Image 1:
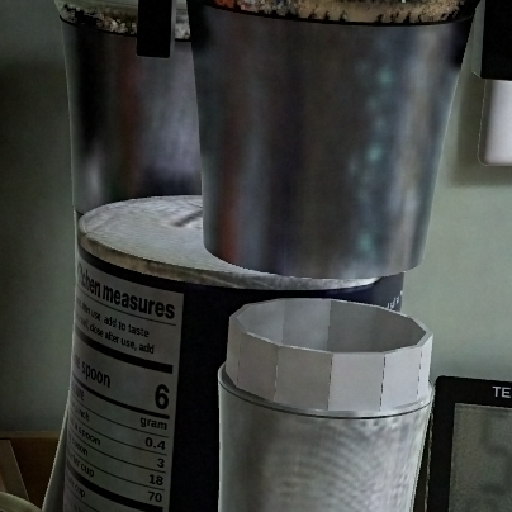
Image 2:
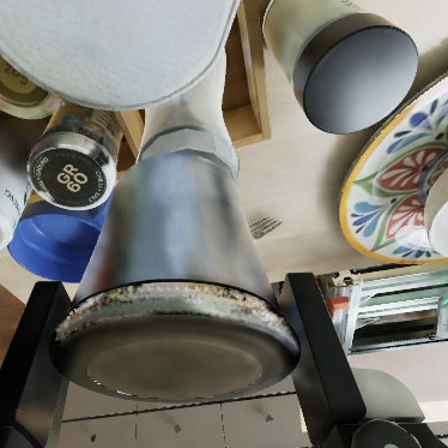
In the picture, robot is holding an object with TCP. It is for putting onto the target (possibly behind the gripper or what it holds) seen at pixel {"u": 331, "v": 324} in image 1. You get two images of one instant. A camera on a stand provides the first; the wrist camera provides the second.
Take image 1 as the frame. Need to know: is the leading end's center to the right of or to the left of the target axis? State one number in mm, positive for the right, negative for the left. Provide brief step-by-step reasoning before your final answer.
Leading end at (314, 248), target at (331, 324)
Gap along the axis ≈ 15.1 mm
Pushed straight on, it lands at (308, 316)
Its miss has a component of 23.8 px to the left
Scale that way ≈ 4.6 px/mm
Offset = 23.8 / 4.6 = 5.2 mm
Answer: -5.2
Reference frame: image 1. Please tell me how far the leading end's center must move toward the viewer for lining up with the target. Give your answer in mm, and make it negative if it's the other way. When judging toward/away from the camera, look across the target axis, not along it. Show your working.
Image 1: leading end at (314, 248), target at (331, 324)
Image 2: leading end at (176, 204), target at (187, 189)
Let g be the gap along the axis, d the offset away from image 1's camera, and s the offset to the right in image 1
s ≈ -5.2 mm
In image 1 it looks 16.1 mm out along the axis: 0.96 g + 0.27 d = 16.1
In image 2 it looks 5.3 mm out along the axis: 0.64 g - 0.77 d + 0.04 s = 5.3
Solving: g = 15.2 mm, d = 5.5 mm
Answer: 5.5
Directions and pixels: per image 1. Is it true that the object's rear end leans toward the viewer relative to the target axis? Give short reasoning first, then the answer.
If it were straight, the object would be seen about 77° from end-on
It's seen about 75° from end-on
Its rear end leans 77 - 75 = 2° toward the viewer, so its leading end points away from the viewer
Answer: Yes
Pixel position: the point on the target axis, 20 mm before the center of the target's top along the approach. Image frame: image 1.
(339, 235)
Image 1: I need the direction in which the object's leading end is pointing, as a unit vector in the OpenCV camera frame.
[-0.07, 0.96, 0.27]
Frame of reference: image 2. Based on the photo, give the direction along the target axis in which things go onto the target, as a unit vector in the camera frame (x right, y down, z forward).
[-0.02, -0.72, 0.69]
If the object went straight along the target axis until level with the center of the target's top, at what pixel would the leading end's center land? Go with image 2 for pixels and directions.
(175, 179)
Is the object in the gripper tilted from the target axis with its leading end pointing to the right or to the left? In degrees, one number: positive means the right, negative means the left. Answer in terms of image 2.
1
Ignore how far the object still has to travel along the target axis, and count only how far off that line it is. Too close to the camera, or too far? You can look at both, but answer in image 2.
Too close.
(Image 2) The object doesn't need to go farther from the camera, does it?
Yes, it does.
